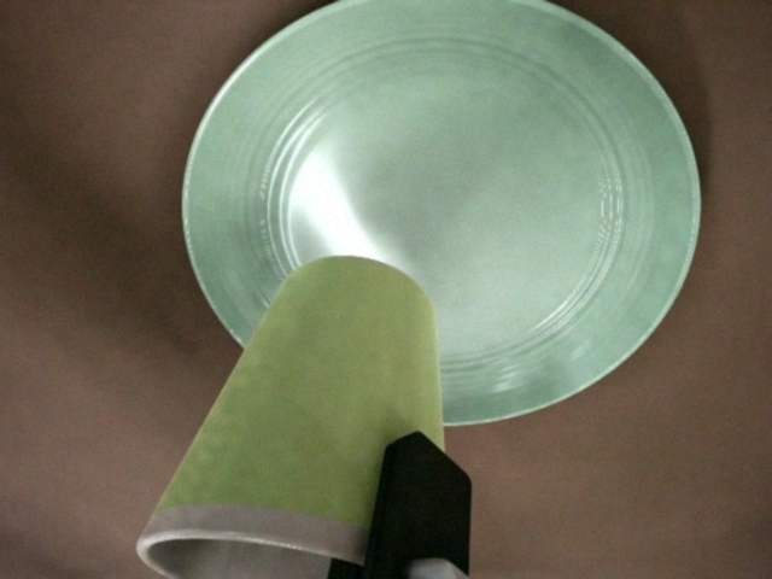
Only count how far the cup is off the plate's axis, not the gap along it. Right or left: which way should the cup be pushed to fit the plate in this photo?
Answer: It should be pushed to the right.

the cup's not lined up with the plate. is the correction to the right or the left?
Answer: to the right

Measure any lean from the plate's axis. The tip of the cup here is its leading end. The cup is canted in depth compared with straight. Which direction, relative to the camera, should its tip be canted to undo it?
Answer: Away from the camera

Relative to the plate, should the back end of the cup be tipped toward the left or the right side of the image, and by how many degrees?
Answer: Toward the right side, 2 degrees
